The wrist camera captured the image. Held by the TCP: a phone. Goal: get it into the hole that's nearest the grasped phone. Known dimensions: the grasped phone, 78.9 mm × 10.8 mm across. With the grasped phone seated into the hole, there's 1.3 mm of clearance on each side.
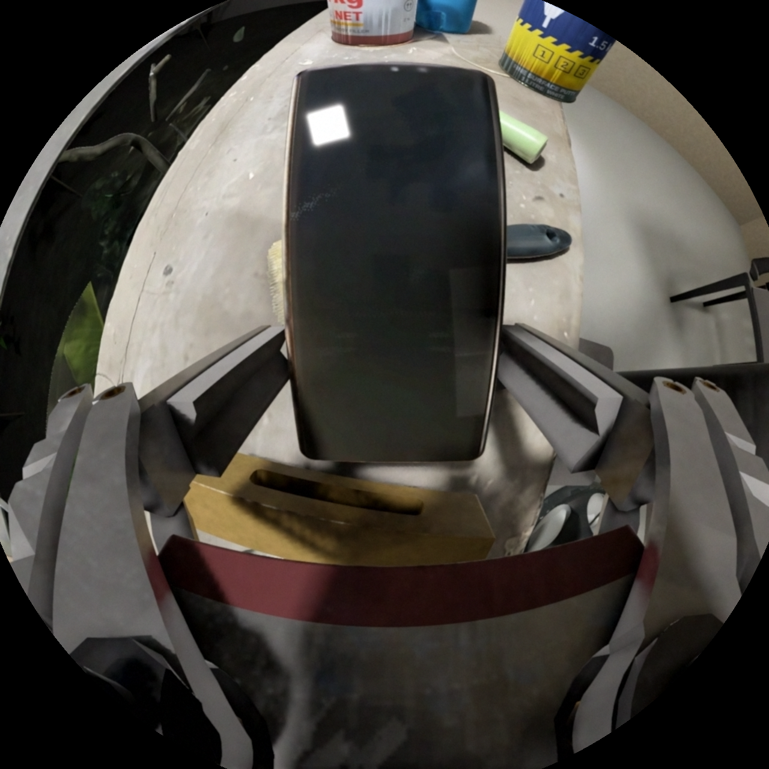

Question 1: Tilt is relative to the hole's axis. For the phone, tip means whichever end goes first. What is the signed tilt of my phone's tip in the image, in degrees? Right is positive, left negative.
9°
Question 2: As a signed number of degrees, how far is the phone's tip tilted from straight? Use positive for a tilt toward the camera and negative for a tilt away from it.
-7°
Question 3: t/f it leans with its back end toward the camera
true
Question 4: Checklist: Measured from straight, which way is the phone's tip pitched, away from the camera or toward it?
The tip is pitched 7° away from the camera.
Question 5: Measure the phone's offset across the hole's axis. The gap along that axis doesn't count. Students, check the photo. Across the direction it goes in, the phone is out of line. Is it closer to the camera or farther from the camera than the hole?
Farther
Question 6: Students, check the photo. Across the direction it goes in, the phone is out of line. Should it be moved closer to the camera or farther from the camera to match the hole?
Closer
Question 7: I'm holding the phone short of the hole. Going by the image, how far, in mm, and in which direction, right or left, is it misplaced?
21.9 mm, right
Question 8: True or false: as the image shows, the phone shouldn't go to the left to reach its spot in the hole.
False
